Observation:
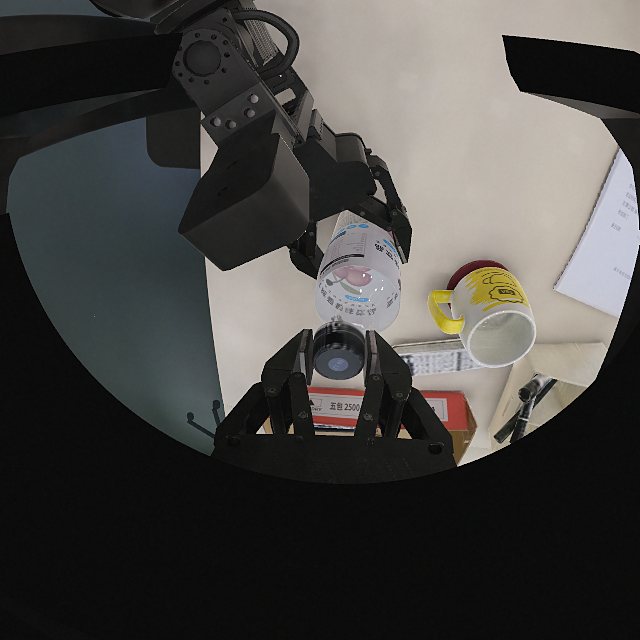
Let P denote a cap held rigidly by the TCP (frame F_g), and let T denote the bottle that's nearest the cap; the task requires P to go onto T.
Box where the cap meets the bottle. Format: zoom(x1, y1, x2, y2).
zoom(280, 260, 400, 380)
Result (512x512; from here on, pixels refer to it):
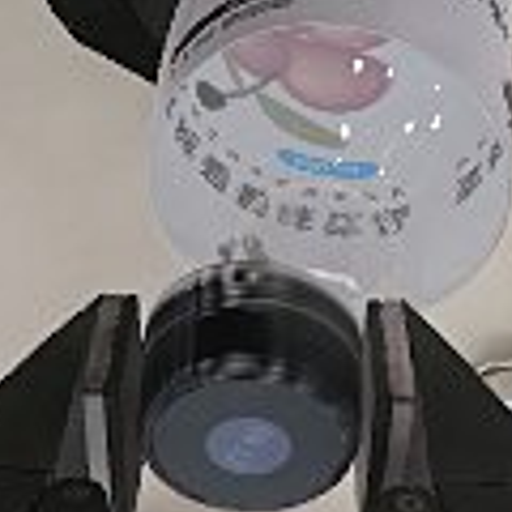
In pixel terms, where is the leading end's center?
[252, 341]
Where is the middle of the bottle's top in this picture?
[305, 331]
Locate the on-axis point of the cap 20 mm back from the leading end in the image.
[247, 445]
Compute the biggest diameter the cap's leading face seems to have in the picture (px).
220 px
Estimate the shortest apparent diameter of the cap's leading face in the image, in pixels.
159 px
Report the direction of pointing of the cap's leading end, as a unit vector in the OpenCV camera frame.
[0.08, -0.65, 0.76]
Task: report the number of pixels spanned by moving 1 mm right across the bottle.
6.6
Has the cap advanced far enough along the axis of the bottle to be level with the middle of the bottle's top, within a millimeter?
no
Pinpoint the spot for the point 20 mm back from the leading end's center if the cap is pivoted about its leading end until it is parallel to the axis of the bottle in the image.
[234, 440]
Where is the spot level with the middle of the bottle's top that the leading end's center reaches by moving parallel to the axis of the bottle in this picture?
[260, 299]
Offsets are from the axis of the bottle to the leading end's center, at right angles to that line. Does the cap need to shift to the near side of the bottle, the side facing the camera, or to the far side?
far
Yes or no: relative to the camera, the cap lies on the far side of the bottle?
No
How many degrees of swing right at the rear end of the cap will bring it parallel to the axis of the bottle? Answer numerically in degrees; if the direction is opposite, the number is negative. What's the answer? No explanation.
-5
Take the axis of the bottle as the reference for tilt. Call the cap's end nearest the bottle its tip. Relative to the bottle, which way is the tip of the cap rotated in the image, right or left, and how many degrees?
Left, 5 degrees
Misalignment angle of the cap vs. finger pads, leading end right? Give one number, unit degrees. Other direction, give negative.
+1
